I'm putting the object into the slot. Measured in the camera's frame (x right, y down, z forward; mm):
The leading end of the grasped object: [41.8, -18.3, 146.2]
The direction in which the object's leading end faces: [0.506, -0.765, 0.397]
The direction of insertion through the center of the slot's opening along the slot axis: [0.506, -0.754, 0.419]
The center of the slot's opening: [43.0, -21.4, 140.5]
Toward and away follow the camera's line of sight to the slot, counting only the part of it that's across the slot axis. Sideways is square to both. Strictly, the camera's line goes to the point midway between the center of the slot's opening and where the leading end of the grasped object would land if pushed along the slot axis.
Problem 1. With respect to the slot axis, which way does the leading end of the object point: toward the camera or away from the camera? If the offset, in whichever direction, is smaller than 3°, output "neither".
neither

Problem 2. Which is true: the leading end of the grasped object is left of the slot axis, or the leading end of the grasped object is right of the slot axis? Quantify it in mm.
left, 1 mm

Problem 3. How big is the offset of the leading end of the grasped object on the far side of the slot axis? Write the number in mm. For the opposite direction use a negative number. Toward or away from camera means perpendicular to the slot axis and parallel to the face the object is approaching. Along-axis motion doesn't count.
7
